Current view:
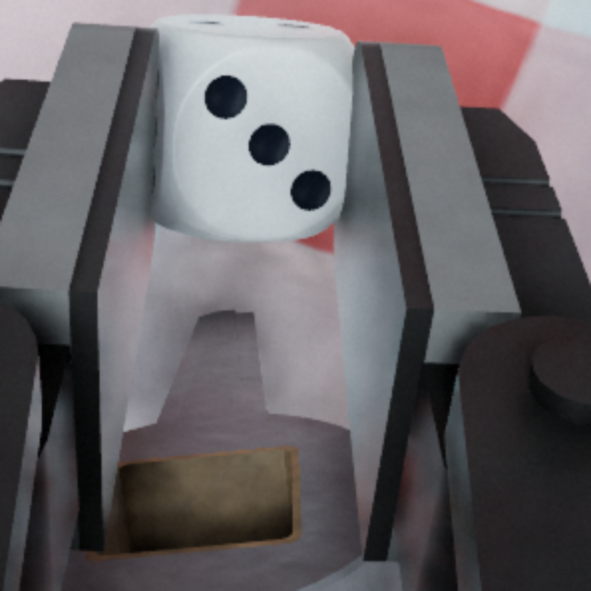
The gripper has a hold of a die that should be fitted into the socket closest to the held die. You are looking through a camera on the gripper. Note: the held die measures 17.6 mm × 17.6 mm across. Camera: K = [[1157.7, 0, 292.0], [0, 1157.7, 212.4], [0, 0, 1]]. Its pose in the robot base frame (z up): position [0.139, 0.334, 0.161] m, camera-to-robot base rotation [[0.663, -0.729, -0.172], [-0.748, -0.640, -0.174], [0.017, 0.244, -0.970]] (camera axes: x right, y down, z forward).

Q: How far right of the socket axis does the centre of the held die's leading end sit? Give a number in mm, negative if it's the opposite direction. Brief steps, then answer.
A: Leading end at (239, 217), socket at (199, 498)
Gap along the axis ≈ 28.1 mm
Pushed straight in, it lands at (269, 495)
Its miss has a component of 70.3 px right
Scale that way ≈ 10.24 px/mm
Offset = 70.3 / 10.24 = 6.9 mm
Answer: 6.9
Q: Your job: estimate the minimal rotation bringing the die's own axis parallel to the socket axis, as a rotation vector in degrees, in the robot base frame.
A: [-1, 1, 9]
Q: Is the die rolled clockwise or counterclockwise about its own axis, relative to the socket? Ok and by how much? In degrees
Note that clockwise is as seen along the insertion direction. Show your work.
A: Across its leading end, its midline runs from (144, 218) to (329, 216)
Matched to the socket, that would run from (143, 211) to (334, 223)
So it's rolled about 15° counterclockwise
Answer: Counterclockwise, 15 degrees
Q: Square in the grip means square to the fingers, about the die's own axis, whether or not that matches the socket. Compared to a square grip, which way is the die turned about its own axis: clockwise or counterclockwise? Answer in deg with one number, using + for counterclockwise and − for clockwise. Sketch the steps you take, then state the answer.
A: Across its leading end, its midline runs from (144, 218) to (329, 216)
Square in the fingers, that would run from (143, 212) to (333, 222)
So it's rolled about 13° counterclockwise
Answer: 13
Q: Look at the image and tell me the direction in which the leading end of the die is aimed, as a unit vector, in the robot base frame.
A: [-0.79, -0.61, -0.02]
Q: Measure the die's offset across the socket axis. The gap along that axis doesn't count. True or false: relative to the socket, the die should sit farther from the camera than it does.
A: True
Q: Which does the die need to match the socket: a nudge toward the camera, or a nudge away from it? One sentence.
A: It needs a nudge away from the camera.
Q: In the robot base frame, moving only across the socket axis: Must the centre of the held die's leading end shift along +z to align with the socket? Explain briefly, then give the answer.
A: Move right ≈ -6.9 mm, along [0.73, -0.68, -0.09]
Move farther from the camera ≈ 1.2 mm, along [-0.06, 0.06, -1.00]
z: -6.9 × -0.09 + 1.2 × -1.0 = -0.6 mm
Answer: No
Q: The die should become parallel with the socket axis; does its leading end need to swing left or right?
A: Right
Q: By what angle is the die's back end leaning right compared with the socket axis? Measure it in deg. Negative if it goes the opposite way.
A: 9
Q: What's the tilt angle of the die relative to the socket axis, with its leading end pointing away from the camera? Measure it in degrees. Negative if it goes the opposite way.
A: 2
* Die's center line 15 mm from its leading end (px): (248, 54)
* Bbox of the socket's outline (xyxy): [92, 448, 293, 556]
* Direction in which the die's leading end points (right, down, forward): [-0.07, 0.96, 0.26]
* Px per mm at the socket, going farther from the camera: 4.8
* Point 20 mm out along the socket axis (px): (174, 306)
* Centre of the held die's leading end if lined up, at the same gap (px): (164, 223)
